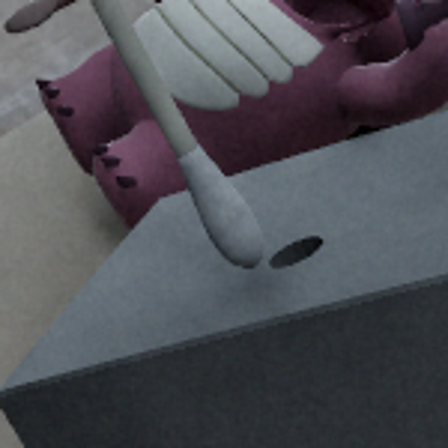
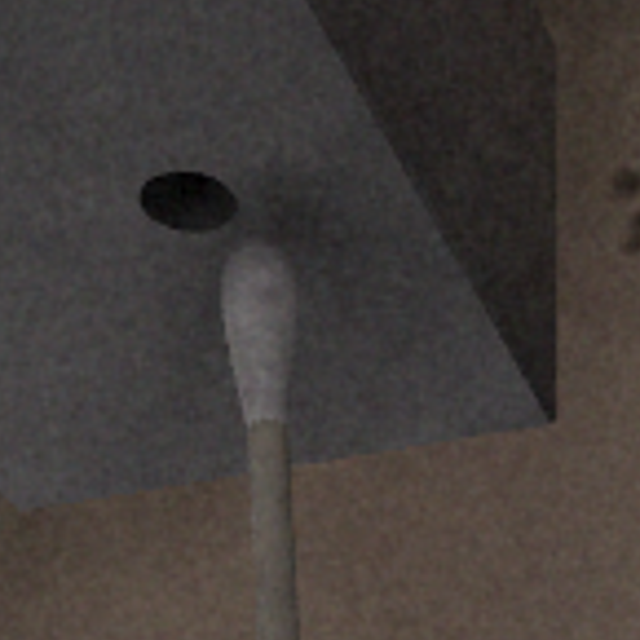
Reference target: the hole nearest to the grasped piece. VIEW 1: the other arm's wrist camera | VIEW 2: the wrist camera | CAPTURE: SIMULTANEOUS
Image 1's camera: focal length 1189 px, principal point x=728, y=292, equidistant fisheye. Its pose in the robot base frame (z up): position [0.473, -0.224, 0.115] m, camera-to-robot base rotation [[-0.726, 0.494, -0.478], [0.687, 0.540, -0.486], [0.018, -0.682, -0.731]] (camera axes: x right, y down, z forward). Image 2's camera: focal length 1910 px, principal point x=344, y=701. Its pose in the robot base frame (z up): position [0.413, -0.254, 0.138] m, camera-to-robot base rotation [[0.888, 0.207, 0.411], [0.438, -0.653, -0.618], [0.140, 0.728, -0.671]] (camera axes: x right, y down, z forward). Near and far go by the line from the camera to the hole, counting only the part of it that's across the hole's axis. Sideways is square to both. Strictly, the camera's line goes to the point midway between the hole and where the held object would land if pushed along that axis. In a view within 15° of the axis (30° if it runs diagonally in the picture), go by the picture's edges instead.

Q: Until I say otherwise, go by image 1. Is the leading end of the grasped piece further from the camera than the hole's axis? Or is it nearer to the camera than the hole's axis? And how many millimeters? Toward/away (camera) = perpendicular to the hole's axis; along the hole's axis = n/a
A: 2 mm nearer
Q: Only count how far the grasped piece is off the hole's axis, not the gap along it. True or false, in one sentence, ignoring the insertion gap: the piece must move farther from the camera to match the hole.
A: True, it must move farther from the camera.
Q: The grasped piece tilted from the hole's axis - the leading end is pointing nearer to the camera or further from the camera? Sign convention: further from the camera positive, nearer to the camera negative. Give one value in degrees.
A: 3
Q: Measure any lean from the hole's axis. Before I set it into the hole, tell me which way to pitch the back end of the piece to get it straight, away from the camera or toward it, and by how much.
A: Away from the camera by 3°
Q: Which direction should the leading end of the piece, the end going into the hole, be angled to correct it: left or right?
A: left
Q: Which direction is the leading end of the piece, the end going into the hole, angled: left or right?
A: right
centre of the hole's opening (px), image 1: x=296, y=252
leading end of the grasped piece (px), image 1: x=255, y=265
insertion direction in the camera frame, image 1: [0.25, 0.84, 0.48]
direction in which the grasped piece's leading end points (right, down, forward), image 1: [0.31, 0.78, 0.55]
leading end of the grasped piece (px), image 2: x=257, y=235
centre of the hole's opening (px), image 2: x=188, y=202
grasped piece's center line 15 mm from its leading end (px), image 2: x=268, y=443
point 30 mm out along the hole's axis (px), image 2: x=150, y=634
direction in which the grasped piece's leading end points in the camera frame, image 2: [-0.06, -0.93, 0.35]
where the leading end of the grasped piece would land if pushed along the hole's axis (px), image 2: x=258, y=220
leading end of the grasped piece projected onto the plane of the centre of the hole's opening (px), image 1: x=259, y=275
